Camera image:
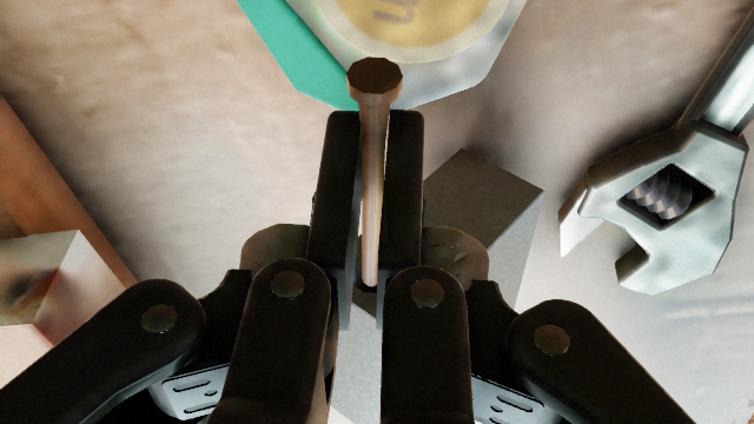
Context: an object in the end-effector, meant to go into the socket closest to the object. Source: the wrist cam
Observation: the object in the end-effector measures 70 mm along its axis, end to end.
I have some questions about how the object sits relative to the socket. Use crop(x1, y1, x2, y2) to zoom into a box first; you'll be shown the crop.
crop(280, 200, 430, 350)
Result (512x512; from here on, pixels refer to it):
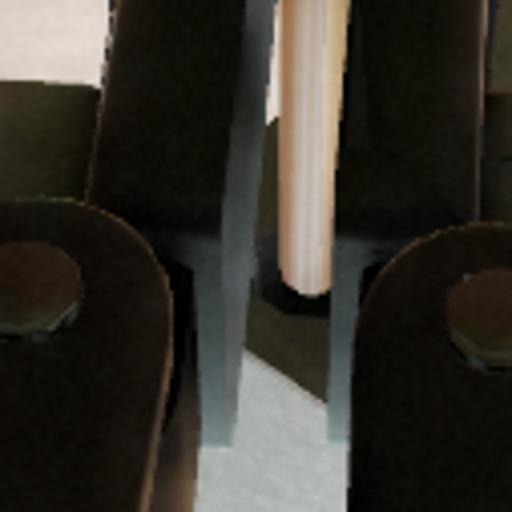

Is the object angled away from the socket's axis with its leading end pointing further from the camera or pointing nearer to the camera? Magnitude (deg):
further, 7 degrees

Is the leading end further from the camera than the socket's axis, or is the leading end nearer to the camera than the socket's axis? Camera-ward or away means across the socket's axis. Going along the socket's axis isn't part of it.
nearer

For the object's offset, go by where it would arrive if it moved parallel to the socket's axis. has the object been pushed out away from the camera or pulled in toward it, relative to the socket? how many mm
pulled in toward the camera, 3.4 mm
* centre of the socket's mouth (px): (311, 268)
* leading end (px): (311, 298)
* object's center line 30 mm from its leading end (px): (314, 52)
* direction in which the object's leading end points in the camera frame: [-0.01, 0.61, 0.79]
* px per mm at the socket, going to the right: 13.3
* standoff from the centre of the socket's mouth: 0.6 mm
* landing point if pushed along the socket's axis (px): (310, 303)
